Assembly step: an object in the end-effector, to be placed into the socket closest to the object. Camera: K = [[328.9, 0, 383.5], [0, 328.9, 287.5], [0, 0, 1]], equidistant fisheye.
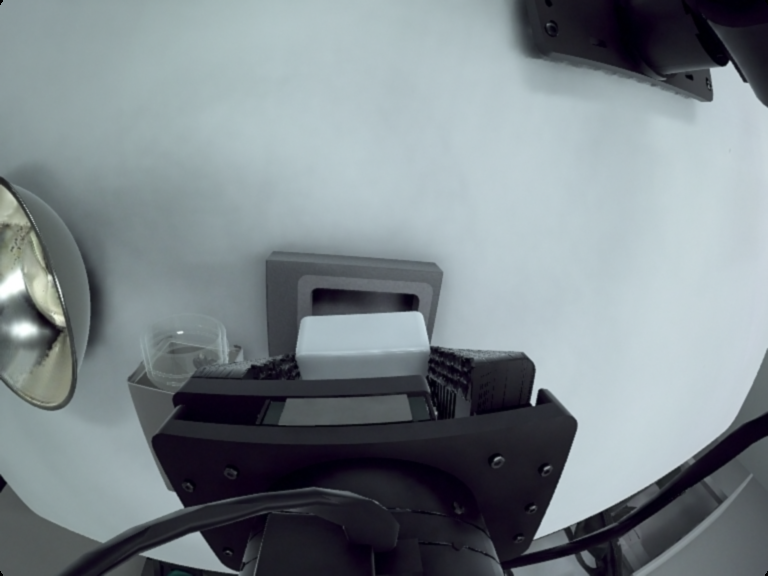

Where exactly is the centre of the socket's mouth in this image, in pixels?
(361, 339)
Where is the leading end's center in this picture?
(364, 354)
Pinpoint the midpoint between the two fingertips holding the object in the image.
(364, 361)
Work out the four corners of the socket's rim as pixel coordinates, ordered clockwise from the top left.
(310, 287), (420, 294), (405, 383), (309, 379)
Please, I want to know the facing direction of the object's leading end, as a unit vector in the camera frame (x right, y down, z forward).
[-0.07, -0.61, 0.79]
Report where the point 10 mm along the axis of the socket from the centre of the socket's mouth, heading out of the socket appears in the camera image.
(362, 348)
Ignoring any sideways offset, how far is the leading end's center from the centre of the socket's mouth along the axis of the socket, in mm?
15 mm
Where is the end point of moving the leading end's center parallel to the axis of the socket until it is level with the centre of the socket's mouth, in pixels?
(362, 341)
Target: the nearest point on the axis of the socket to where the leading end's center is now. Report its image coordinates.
(363, 353)
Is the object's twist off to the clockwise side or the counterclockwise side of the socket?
counterclockwise
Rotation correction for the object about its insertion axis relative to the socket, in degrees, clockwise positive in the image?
+8
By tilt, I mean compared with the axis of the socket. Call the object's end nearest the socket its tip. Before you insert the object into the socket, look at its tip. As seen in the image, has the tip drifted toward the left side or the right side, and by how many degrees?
The right side, 3 degrees
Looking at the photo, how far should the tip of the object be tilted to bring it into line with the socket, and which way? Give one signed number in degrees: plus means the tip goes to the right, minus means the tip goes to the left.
-3°
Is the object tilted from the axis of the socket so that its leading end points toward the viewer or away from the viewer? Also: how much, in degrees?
toward, 18°
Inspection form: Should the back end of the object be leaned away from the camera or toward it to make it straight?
The back end should be leaned 18° toward the camera.
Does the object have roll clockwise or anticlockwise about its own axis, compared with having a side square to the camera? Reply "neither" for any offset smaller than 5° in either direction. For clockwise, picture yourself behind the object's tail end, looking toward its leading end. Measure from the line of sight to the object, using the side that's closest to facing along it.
neither
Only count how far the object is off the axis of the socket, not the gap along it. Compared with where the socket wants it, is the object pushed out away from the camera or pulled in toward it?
Pushed out
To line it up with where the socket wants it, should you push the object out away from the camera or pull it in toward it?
Pull in
